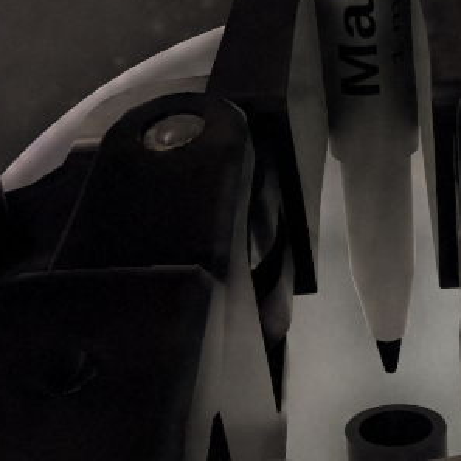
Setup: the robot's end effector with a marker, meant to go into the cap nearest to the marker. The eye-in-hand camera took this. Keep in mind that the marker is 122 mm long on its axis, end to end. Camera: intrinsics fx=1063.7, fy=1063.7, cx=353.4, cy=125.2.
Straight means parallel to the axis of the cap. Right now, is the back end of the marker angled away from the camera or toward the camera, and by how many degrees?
Toward the camera, 15 degrees
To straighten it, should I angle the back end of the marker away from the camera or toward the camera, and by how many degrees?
Away from the camera, 15 degrees
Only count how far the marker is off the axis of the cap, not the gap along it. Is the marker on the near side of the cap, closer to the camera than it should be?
No
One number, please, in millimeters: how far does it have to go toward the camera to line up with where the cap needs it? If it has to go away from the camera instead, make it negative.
+10 mm
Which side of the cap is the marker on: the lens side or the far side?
the far side
